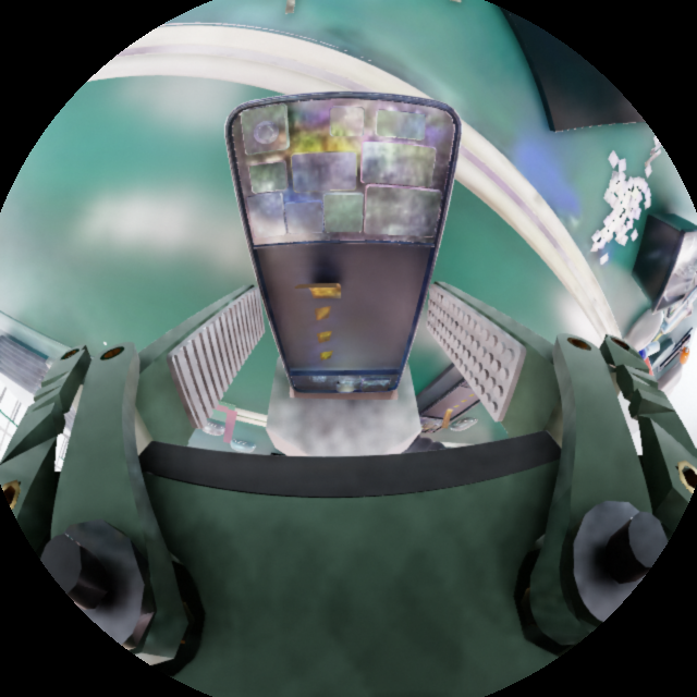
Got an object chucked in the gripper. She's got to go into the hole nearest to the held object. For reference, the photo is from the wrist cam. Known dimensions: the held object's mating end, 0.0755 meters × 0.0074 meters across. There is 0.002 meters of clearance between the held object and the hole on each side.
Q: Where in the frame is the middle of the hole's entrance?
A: [344, 392]
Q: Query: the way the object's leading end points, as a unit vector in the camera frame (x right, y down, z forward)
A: [-0.01, 0.62, 0.79]
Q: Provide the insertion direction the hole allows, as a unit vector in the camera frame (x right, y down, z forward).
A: [-0.08, 0.66, 0.75]
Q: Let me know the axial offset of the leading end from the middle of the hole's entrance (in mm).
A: 4 mm
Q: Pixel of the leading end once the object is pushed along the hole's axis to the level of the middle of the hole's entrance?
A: [344, 392]
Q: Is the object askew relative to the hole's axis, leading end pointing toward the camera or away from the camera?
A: away
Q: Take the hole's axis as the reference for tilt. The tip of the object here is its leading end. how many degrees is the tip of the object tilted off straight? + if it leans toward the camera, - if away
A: -3.8°
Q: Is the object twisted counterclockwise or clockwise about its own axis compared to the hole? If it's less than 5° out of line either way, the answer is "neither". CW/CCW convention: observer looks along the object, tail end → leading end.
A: neither
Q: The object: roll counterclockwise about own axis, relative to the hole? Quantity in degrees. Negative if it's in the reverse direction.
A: 0.0
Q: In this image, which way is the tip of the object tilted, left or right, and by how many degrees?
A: Right, 3.7 degrees
